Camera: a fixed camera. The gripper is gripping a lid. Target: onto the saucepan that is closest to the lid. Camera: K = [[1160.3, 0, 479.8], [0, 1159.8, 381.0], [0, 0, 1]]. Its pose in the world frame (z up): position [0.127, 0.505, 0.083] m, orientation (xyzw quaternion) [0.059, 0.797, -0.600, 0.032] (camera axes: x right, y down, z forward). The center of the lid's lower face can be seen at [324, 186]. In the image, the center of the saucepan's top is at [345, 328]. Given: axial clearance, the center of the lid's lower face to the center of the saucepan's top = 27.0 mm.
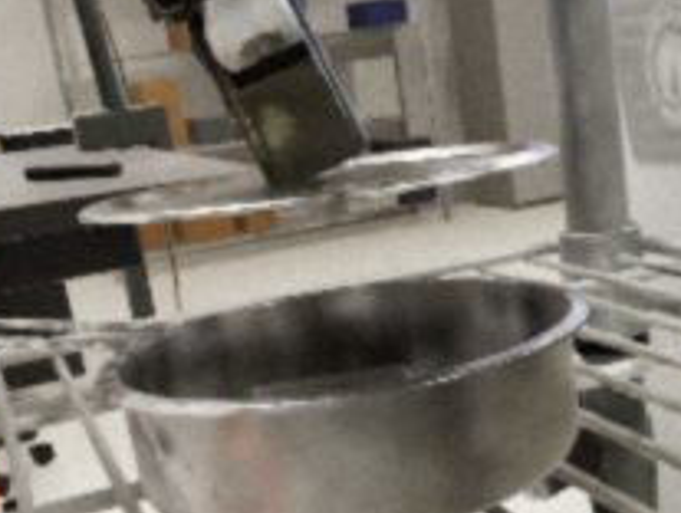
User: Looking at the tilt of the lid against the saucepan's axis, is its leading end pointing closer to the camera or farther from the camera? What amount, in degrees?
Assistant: 1° closer
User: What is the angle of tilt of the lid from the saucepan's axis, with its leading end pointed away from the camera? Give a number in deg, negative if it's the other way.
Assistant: -1
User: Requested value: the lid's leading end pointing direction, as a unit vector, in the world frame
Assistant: [-0.01, 0.02, -1.00]
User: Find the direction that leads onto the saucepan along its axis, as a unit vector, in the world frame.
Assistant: [0.00, 0.00, -1.00]
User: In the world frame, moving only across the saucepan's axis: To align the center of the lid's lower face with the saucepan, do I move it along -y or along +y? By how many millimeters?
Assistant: Hard to tell from this view: probably between 11.0 mm +y and 24.0 mm +y. A closer look or another angle would help.
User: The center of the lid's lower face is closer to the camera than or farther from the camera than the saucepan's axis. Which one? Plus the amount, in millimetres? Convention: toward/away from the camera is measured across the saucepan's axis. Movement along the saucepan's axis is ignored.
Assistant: Hard to tell from this view: probably between 8.0 mm farther and 21.0 mm farther. A closer look or another angle would help.
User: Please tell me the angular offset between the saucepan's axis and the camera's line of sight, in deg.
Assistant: 77
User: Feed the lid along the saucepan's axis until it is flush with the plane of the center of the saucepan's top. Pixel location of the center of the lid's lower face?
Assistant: [344, 310]
